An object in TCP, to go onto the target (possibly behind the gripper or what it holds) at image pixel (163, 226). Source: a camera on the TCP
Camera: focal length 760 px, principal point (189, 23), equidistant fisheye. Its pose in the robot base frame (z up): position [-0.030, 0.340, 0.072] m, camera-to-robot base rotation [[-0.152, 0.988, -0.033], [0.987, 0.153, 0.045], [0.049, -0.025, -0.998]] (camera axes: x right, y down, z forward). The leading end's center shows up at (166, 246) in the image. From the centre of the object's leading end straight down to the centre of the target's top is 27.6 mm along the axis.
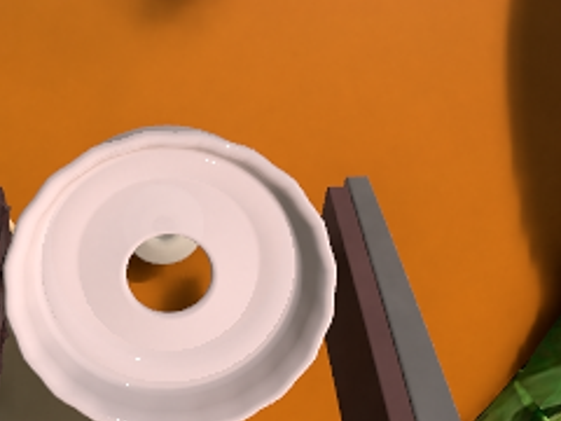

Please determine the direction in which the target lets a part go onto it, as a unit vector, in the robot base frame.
[0.00, 0.00, -1.00]
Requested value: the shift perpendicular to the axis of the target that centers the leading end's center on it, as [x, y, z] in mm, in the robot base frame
[3.3, 0.3, 0.0]
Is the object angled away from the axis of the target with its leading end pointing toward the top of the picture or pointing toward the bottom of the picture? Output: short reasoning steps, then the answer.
Leading end at (166, 246)
20 mm back along its center line: (169, 288)
If it were straight, that would be at (169, 282)
The difference has a component of 6.3 px toward the bottom of the picture
At about 6.54 px/mm, that's 6.3 / 6.54 = 1.0 mm
Its tail end leans asin(1.0 / 20) = 3° that way, so its leading end points toward the top of the picture
Answer: up
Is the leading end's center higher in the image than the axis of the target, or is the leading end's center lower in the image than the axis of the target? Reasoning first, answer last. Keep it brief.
Leading end at (166, 246), target at (163, 226)
Gap along the axis ≈ 27.6 mm
Pushed straight on, it lands at (163, 210)
Its miss has a component of 15.5 px toward the top of the picture
Scale that way ≈ 4.73 px/mm
Offset = 15.5 / 4.73 = 3.3 mm
Answer: higher
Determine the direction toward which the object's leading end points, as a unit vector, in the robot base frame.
[-0.05, -0.01, -1.00]
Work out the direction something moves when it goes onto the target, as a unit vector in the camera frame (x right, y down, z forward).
[-0.05, 0.03, 1.00]
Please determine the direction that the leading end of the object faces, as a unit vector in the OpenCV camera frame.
[-0.05, -0.02, 1.00]
